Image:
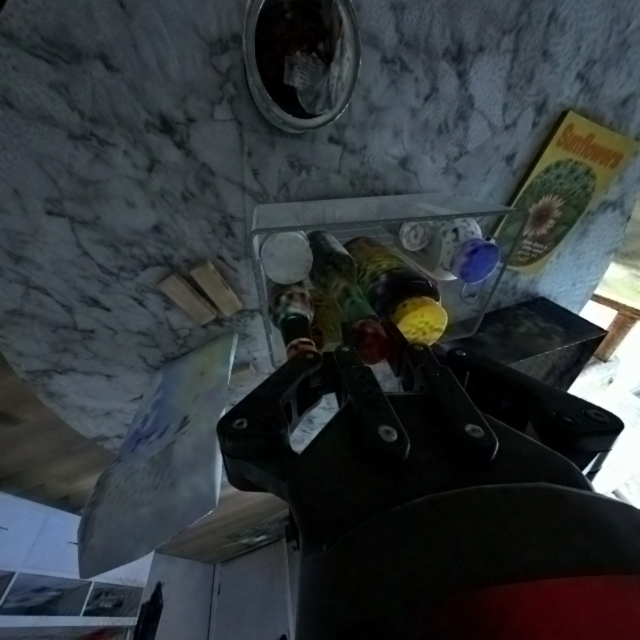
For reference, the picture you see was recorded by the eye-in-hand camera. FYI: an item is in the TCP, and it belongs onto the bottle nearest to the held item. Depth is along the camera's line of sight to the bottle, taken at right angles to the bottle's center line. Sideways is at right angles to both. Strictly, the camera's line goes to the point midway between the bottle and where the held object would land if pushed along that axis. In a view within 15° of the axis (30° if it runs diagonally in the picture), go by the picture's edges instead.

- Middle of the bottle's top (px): (367,327)
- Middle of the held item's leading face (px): (365,334)
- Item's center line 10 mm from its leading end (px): (368,342)
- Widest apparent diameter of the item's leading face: 36 px
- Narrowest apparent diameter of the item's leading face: 31 px
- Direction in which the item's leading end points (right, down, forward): [-0.01, -0.45, 0.89]
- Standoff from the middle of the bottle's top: 8.9 mm
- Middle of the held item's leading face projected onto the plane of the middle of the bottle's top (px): (361,327)
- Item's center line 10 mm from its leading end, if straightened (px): (371,344)

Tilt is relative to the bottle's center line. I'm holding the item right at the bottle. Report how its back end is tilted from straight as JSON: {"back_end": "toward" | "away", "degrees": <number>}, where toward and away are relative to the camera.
{"back_end": "toward", "degrees": 14}

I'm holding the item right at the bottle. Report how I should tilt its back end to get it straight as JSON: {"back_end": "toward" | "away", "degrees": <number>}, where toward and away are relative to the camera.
{"back_end": "away", "degrees": 14}

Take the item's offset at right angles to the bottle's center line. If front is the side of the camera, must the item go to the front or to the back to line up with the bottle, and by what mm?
To the back, 3.1 mm.

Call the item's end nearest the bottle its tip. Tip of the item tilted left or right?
Right

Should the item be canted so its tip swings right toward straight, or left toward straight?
Left
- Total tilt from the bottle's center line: 15 degrees
